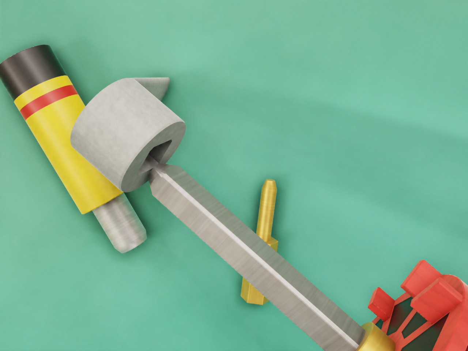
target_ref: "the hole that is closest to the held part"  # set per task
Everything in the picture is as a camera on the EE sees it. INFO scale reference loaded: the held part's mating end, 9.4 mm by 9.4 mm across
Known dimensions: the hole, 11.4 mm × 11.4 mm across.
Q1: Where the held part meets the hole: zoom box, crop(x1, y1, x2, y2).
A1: crop(110, 110, 260, 260)
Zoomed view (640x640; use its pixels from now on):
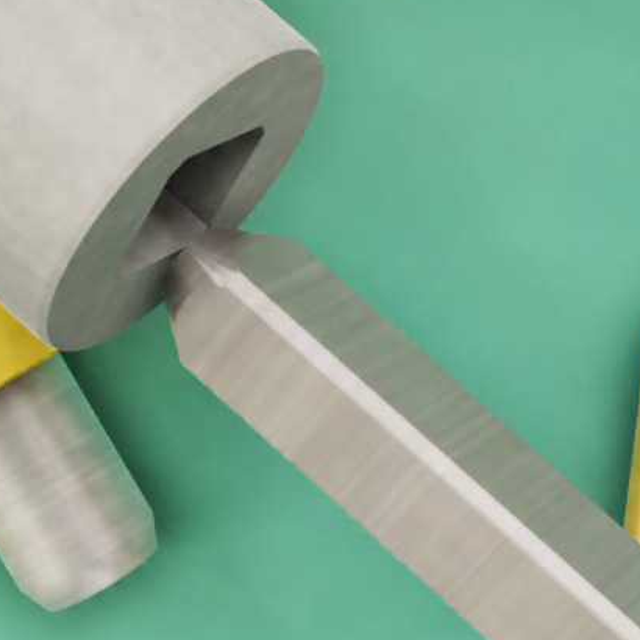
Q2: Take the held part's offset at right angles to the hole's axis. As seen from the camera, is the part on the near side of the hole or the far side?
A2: far
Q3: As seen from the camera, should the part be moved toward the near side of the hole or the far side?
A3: near
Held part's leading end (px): [190, 258]
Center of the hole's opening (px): [190, 202]
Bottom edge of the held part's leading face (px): [153, 299]
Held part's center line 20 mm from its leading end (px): [397, 442]
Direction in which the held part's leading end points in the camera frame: [-0.75, -0.65, 0.15]
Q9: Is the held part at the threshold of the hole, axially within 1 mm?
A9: Yes
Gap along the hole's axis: 0.5 mm
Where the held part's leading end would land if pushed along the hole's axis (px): [186, 254]
